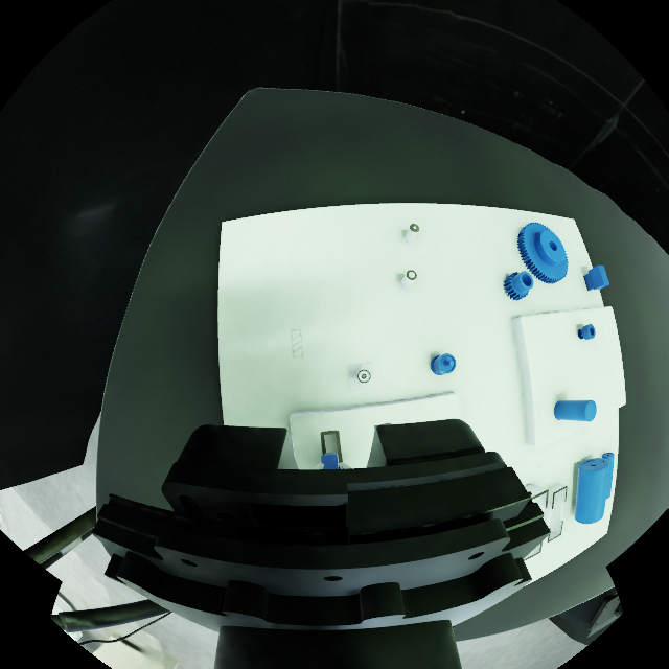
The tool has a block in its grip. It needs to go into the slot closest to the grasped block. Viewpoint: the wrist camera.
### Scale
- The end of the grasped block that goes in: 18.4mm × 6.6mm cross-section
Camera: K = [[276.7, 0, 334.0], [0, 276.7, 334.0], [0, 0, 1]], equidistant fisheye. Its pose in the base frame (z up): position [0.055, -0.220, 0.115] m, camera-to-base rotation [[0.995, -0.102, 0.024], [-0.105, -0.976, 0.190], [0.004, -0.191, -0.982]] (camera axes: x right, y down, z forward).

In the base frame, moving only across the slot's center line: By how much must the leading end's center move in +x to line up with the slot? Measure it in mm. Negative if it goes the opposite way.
0.9
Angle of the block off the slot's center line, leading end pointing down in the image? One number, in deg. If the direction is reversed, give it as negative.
-1
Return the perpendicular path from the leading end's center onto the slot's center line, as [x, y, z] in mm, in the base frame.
[0.9, 10.2, 0.0]
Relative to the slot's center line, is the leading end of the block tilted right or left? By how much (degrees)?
0°
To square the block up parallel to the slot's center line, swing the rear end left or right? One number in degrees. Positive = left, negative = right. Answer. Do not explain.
0
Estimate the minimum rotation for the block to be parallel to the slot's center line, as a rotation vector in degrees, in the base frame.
[-1, 0, 0]
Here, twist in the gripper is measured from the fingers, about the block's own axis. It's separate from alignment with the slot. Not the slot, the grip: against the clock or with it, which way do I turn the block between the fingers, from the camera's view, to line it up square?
with
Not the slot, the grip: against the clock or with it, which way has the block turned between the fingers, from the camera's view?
against
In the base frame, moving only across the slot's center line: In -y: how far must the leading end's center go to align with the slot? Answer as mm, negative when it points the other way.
-10.2
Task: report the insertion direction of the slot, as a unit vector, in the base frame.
[0.00, 0.00, -1.00]
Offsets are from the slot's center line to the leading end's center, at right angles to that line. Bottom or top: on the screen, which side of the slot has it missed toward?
bottom
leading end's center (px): (331, 466)
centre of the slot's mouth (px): (331, 448)
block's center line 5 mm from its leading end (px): (331, 468)
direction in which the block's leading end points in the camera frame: [-0.01, 0.17, 0.99]
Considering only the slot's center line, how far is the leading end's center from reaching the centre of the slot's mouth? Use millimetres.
Unclear from nearly end-on: probably 0 to 11 mm. A look from the side would help.
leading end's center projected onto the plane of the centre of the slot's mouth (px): (331, 463)
